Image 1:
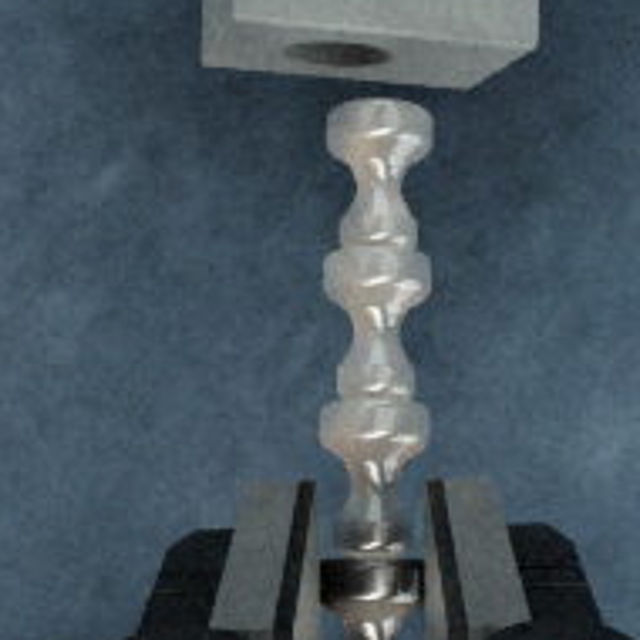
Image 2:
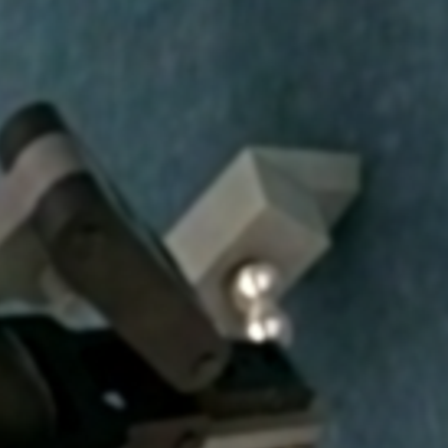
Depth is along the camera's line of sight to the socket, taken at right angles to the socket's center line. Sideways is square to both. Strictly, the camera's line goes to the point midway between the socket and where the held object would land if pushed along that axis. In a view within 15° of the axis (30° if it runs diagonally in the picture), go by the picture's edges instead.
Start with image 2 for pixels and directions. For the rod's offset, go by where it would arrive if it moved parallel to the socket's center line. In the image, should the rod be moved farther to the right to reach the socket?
No
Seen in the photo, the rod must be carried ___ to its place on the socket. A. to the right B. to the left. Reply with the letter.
B
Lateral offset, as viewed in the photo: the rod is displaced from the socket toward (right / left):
Right
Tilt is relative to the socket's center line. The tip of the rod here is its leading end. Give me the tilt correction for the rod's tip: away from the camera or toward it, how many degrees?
Toward the camera, 6°
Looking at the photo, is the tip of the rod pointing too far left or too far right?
It's pointing too far right.
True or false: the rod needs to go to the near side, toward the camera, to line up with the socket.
False
